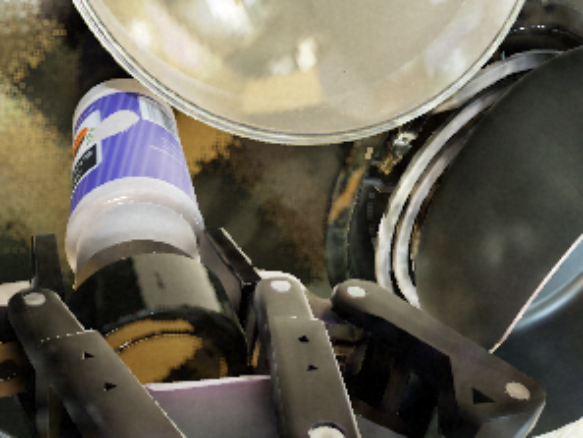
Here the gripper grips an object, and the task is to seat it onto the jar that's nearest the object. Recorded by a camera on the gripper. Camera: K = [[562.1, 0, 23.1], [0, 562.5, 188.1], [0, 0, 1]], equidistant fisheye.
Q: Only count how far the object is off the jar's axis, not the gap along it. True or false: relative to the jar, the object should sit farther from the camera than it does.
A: True
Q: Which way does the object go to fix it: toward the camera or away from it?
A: Away from the camera, 6.7 mm.
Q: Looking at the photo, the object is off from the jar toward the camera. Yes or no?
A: Yes
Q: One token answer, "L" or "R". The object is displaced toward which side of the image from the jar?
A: R
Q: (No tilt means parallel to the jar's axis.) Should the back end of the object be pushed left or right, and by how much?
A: Left, 7°
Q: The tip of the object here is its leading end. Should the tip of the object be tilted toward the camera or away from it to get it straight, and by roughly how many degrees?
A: Toward the camera, 5°
